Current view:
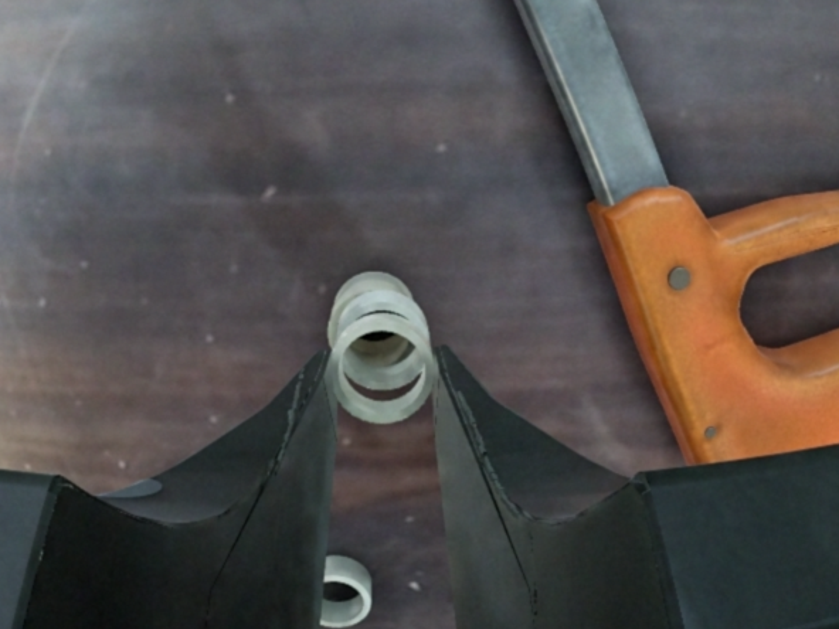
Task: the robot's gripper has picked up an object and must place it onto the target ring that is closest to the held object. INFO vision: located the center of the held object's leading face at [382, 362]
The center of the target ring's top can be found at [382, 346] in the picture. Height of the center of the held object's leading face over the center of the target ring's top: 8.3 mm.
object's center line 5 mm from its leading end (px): [382, 367]
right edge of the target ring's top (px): [430, 346]
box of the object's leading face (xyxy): [332, 313, 432, 410]
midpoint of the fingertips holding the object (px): [380, 341]
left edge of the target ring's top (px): [334, 346]
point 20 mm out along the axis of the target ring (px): [382, 381]
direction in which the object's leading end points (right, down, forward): [0.04, -0.02, 1.00]
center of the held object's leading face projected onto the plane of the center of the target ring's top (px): [382, 349]
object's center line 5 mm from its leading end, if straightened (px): [382, 371]
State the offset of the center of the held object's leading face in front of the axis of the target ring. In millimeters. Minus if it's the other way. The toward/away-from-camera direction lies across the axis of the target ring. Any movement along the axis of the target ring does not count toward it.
-0.5
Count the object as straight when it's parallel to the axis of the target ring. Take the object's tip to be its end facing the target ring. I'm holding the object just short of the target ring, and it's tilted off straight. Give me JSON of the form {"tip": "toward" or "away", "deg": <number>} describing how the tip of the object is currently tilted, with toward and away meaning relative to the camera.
{"tip": "away", "deg": 9.0}
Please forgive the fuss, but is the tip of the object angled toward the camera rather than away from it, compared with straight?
No
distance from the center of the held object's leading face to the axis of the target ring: 0.5 mm
